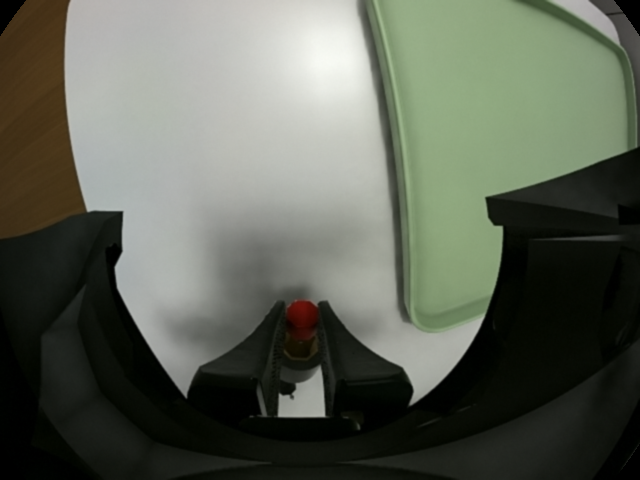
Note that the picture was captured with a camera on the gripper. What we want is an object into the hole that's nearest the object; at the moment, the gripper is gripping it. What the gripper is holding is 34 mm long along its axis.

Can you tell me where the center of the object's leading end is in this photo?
(300, 341)

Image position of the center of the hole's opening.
(299, 342)

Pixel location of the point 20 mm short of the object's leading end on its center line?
(302, 326)

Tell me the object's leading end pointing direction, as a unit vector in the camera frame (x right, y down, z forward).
[-0.10, 0.74, 0.67]

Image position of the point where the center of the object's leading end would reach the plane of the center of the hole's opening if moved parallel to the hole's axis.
(299, 343)

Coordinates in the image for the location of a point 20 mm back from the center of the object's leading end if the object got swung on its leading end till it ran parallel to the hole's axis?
(305, 327)

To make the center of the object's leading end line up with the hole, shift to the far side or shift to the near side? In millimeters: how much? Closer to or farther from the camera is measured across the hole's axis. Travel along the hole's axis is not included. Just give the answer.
0.6 mm to the far side

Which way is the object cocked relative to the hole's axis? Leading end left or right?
Right

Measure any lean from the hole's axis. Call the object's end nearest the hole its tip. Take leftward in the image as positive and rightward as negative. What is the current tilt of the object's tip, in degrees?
-6°

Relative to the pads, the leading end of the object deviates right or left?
Left

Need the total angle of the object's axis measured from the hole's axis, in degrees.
6
